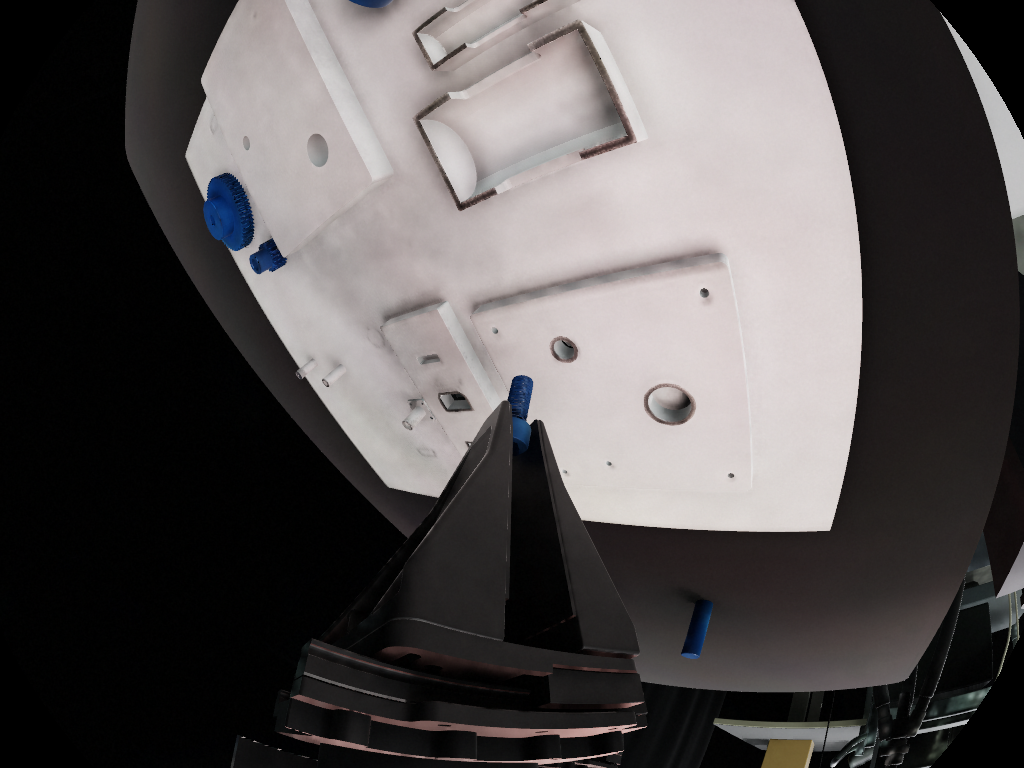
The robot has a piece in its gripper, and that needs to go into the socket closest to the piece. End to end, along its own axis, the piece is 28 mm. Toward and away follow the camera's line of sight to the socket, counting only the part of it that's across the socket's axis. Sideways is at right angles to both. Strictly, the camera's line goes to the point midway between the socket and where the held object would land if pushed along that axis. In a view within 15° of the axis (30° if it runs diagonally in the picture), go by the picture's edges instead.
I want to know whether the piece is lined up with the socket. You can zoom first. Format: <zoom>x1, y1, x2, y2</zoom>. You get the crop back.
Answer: <zoom>470, 310, 610, 450</zoom>
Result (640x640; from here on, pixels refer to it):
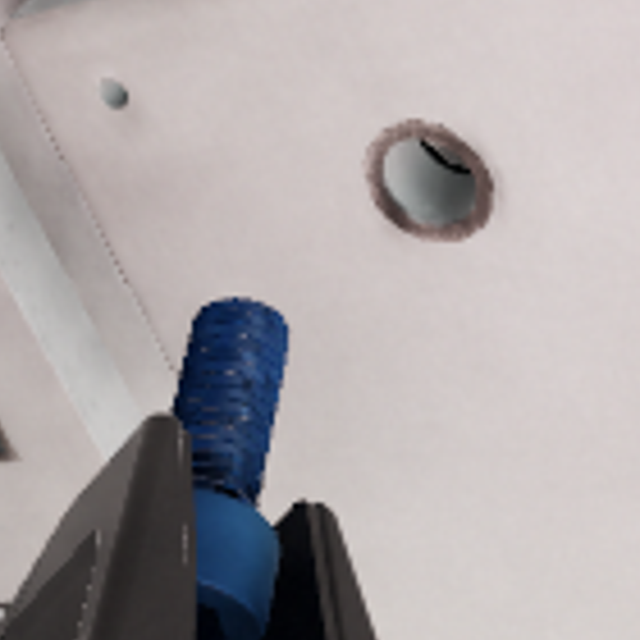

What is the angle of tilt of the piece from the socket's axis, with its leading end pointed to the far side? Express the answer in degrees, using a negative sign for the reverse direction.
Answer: -1.0

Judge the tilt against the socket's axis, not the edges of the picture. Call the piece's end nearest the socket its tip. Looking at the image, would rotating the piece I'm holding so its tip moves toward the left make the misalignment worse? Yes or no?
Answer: Yes

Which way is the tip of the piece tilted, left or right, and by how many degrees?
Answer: Left, 18.3 degrees
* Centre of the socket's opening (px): (428, 183)
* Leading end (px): (241, 329)
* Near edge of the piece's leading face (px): (261, 301)
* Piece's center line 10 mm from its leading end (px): (220, 427)
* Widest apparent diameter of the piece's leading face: 100 px
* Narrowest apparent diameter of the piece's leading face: 64 px
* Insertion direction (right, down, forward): [0.45, -0.59, 0.67]
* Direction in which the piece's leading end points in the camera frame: [0.18, -0.75, 0.63]
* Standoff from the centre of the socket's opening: 26.4 mm
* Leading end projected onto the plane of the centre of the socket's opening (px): (367, 159)
